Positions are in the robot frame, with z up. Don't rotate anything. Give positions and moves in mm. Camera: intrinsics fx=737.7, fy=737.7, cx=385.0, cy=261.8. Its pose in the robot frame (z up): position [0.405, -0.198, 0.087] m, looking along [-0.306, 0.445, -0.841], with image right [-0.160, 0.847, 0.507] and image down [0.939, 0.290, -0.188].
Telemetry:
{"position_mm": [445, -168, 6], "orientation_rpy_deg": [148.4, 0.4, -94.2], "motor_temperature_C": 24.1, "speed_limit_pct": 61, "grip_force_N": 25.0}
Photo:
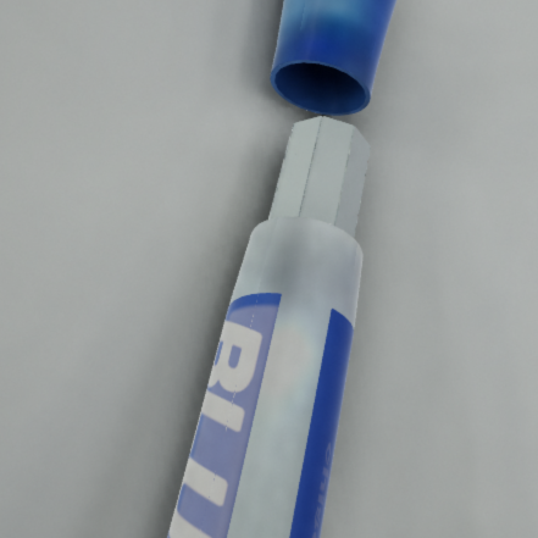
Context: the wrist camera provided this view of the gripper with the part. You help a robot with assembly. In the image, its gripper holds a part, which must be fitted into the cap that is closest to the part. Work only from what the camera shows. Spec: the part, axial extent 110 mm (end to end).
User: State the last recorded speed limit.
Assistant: 61%
